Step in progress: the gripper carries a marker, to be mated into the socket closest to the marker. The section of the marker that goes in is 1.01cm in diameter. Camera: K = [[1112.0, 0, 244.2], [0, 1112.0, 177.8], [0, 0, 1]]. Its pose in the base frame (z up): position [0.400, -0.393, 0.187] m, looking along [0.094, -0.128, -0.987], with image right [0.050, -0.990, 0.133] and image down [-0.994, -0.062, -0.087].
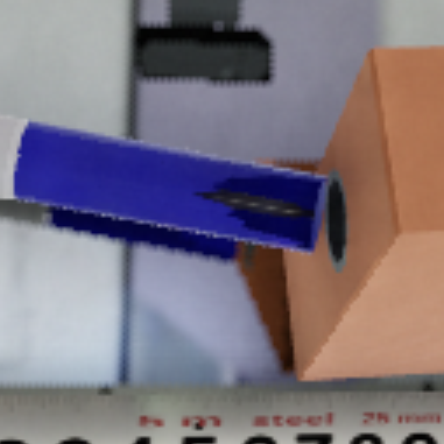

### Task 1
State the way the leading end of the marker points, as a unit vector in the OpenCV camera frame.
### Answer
[0.98, 0.18, 0.04]

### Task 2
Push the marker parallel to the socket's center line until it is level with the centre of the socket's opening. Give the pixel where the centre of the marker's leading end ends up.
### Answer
(338, 214)

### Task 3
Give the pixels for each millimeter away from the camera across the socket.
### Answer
1.7

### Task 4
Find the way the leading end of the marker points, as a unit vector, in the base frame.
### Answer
[-0.13, -0.99, 0.08]

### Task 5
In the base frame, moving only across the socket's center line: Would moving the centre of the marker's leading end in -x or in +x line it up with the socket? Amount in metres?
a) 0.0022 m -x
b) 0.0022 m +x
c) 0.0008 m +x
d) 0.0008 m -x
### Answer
d

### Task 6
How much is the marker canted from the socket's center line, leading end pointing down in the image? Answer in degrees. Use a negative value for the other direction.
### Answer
+12.6

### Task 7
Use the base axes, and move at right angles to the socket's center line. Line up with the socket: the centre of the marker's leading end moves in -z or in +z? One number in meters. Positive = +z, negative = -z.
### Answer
-0.0015

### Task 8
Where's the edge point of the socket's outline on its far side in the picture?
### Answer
(327, 220)

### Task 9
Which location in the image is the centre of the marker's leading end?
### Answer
(318, 214)

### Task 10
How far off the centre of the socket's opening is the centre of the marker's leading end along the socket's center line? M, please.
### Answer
0.0026 m

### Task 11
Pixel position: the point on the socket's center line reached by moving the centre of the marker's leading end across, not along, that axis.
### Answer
(316, 221)

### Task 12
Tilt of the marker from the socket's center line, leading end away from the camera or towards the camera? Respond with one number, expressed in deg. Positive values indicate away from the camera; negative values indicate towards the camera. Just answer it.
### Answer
-5.1

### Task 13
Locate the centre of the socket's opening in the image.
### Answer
(335, 220)

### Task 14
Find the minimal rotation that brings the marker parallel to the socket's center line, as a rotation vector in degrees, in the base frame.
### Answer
[4, 0, 13]
